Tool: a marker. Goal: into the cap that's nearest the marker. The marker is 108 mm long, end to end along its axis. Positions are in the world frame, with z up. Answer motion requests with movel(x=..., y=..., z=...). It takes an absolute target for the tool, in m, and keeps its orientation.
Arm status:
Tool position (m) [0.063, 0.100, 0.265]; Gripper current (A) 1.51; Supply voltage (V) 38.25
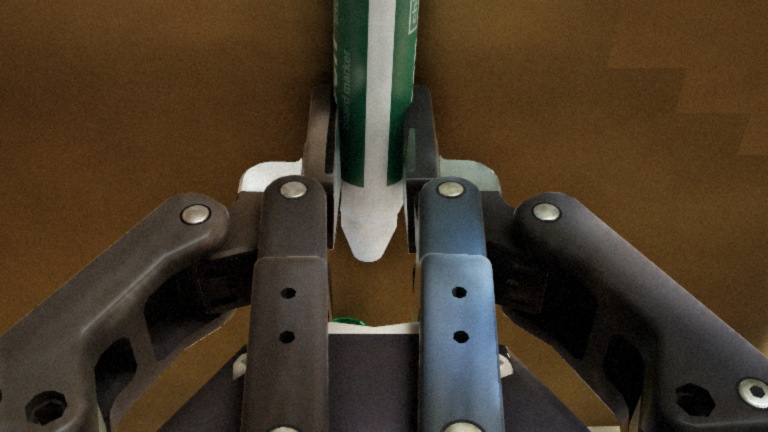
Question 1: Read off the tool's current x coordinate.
0.063
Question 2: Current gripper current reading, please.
1.51 A
